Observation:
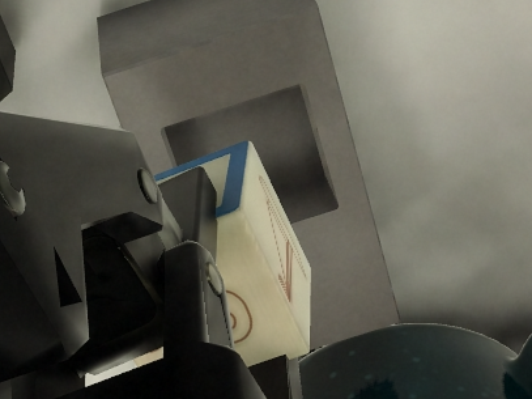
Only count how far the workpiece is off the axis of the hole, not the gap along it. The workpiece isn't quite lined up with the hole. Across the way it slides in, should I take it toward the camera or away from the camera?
away
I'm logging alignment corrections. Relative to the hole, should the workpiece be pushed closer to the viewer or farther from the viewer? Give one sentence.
It should be pushed farther from the viewer.
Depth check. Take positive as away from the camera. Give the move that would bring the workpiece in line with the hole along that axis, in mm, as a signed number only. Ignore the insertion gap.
+4.7
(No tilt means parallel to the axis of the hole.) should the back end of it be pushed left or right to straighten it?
right
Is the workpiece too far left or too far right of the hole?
left
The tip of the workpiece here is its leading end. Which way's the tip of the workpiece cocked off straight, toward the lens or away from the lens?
Away
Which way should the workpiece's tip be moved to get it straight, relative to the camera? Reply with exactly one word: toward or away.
toward
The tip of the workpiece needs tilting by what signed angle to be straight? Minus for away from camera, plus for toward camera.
+6°
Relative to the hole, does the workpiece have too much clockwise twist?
No.
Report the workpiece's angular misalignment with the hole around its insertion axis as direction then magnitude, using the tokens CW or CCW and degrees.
CCW 8
